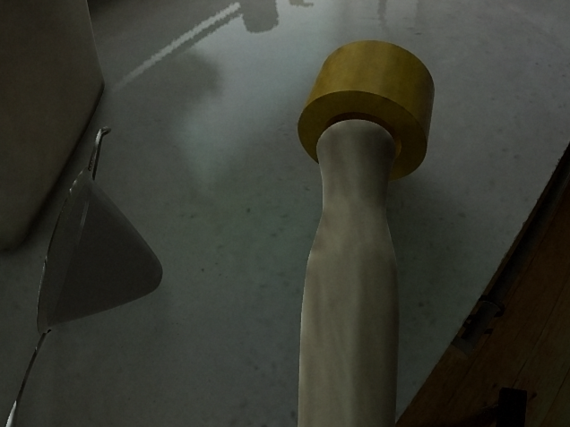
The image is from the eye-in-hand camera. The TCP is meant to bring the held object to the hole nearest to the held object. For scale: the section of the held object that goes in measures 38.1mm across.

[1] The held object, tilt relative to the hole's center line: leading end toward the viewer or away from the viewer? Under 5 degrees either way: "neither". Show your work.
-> If it were straight, the held object would be seen about 47° from end-on
It's seen about 50° from end-on
Its back end leans 50 - 47 = 3° away from the viewer, so its leading end points toward the viewer
Answer: neither
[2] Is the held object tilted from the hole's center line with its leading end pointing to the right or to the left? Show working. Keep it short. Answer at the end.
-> Leading end at [356, 140]
50 mm back along its center line: [353, 230]
If it were straight, that would be at [333, 223]
The difference has a component of 21.3 px to the right
At about 2.34 px/mm, that's 21.3 / 2.34 = 9.1 mm
Its back end leans asin(9.1 / 50) = 10° that way, so its leading end points to the left
Answer: Left
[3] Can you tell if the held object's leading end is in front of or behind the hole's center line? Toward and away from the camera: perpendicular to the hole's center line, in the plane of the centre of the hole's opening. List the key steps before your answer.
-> Leading end at [356, 140], hole at [360, 142]
Gap along the axis ≈ 12.9 mm
Pushed straight in, it lands at [361, 123]
Its miss has a component of 17.9 px toward the viewer
Scale that way ≈ 1.32 px/mm
Offset = 17.9 / 1.32 = 13.6 mm
Answer: In front
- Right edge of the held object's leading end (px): [391, 145]
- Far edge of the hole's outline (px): [353, 166]
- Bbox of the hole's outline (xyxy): [321, 112, 401, 168]
